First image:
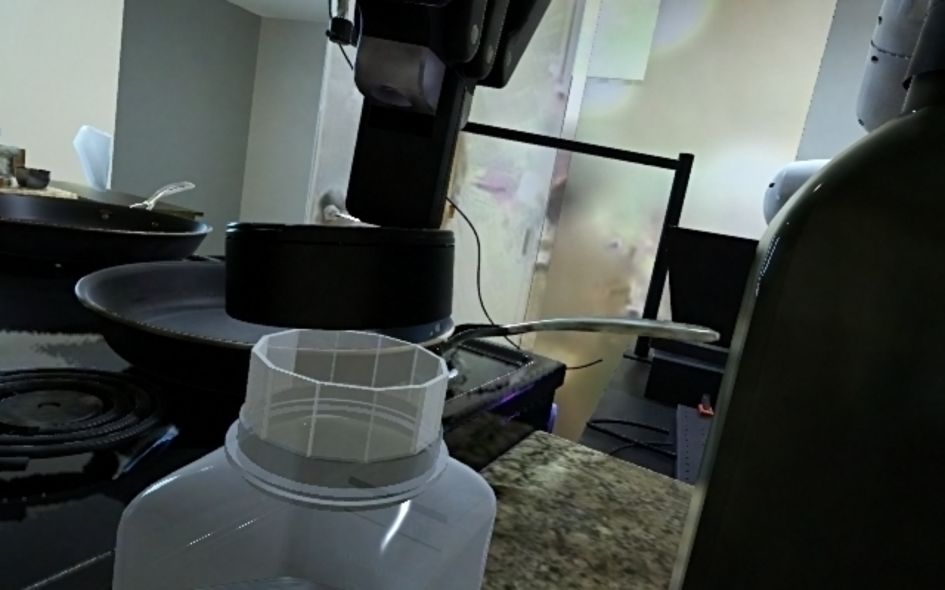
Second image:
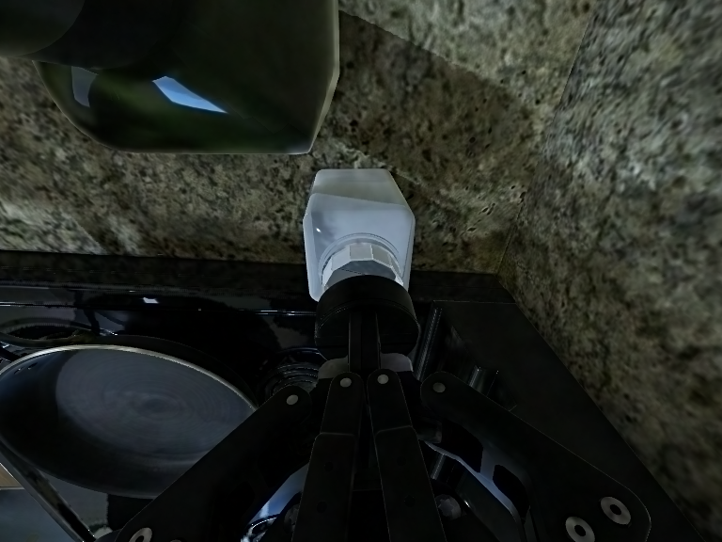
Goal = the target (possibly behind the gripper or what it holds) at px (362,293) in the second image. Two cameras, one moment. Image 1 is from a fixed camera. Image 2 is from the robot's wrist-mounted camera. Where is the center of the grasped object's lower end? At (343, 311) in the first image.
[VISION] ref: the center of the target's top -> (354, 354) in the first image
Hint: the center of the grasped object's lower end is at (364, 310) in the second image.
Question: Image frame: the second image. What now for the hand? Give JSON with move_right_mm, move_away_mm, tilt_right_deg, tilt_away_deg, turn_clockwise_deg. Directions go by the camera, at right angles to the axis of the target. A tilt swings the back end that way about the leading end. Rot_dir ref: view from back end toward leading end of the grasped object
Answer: {"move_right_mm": 0.1, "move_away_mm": -5.0, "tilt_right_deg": 0, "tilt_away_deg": -8, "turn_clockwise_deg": 0}
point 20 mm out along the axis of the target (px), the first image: (366, 278)
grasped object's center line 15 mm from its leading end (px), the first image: (344, 252)
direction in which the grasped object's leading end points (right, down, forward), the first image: [-0.04, 0.99, 0.12]
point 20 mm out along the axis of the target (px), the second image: (365, 314)
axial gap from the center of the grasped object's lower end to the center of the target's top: 10.3 mm
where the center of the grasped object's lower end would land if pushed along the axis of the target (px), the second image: (363, 300)
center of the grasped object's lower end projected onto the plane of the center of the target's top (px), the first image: (337, 350)
